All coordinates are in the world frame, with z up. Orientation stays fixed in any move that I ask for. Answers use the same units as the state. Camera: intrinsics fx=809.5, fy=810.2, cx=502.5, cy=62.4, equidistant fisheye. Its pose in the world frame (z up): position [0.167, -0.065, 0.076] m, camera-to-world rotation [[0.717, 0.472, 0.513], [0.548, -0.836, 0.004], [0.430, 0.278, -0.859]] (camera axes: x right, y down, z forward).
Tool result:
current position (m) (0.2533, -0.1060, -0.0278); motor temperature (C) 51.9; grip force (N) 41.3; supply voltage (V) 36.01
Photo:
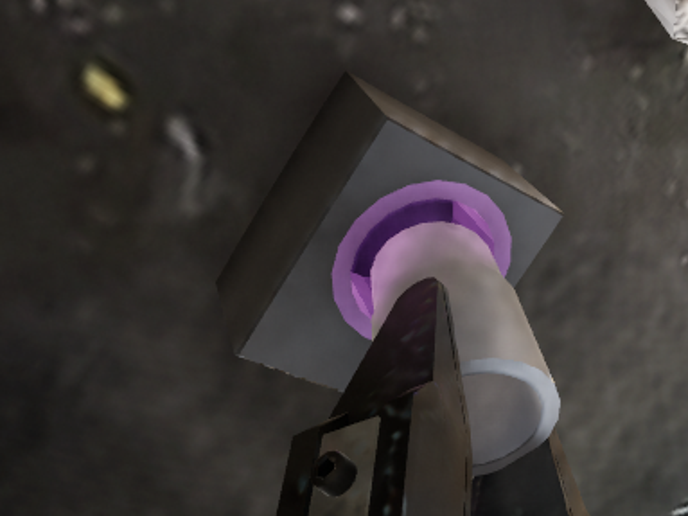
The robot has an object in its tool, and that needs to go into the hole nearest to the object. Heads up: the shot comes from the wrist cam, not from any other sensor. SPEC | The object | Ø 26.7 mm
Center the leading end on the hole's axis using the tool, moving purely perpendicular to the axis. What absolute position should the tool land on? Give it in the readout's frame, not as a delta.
(0.2558, -0.1077, -0.0278)
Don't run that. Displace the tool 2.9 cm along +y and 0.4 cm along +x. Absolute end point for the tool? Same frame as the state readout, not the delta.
(0.2573, -0.0770, -0.0278)
